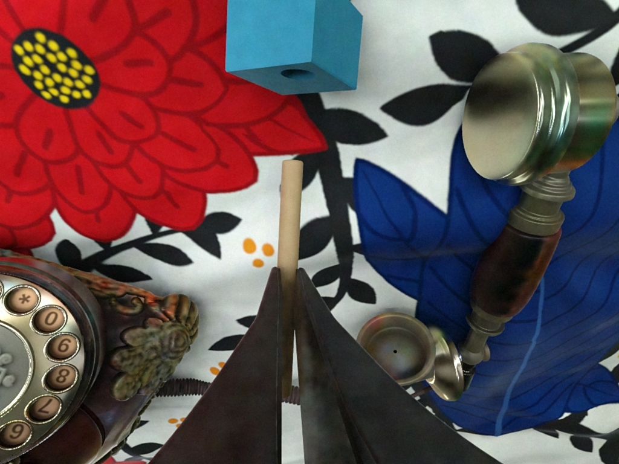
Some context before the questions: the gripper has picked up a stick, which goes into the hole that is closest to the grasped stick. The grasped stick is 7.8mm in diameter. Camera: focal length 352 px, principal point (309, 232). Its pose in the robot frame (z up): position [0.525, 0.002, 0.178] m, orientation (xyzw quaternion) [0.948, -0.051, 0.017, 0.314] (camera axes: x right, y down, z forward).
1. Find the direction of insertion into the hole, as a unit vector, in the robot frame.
[0.18, 0.87, -0.46]
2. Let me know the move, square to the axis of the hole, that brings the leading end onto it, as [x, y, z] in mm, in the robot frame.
[0.3, 2.0, 3.9]
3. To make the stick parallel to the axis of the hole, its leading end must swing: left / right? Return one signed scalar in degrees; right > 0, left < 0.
1
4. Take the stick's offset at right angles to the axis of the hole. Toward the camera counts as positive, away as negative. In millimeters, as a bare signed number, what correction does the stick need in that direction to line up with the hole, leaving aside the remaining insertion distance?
4
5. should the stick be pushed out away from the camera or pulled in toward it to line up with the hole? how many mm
pulled in toward the camera, 4 mm
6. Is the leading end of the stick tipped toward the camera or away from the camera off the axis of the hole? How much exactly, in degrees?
away, 4 degrees
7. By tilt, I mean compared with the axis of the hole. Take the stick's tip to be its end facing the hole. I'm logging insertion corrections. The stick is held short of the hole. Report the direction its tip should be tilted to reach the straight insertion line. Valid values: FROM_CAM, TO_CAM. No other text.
TO_CAM
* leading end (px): (292, 160)
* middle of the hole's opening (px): (298, 74)
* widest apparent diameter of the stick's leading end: 21 px
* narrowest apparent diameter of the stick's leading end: 3 px
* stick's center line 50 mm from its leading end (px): (286, 294)
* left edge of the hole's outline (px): (280, 73)
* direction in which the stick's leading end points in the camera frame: [0.05, -1.00, -0.08]
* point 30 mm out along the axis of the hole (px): (292, 163)
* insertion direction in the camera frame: [0.07, -0.99, -0.15]
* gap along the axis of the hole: 29 mm
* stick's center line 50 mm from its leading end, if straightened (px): (284, 291)
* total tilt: 4 degrees
